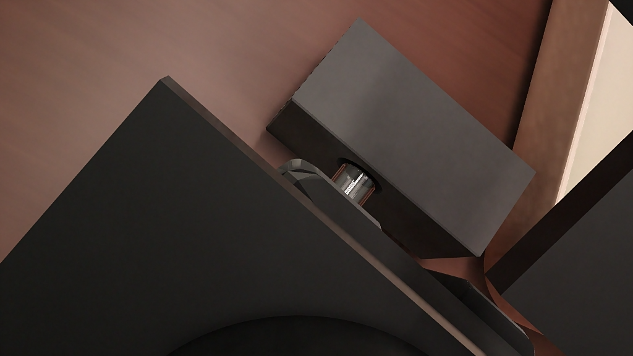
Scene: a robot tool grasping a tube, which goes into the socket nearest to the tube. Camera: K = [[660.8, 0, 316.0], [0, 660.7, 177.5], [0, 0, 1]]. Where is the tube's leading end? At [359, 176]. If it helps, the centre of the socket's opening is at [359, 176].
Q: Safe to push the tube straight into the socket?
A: Yes. It's lined up and straight, so push it straight in.
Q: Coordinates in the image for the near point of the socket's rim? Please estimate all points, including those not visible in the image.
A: [364, 168]
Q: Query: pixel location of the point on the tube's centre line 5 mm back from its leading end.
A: [348, 189]
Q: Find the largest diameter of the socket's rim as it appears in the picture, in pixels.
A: 56 px
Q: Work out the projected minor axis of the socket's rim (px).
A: 17 px
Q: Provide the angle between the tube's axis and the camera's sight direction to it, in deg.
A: 73 deg
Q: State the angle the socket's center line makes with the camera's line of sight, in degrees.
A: 72 deg
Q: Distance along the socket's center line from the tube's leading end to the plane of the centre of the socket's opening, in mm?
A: 0 mm
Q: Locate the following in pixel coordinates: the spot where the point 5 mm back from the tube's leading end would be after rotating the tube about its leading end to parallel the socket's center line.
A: [349, 189]
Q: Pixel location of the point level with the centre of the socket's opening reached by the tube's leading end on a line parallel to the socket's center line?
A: [359, 176]
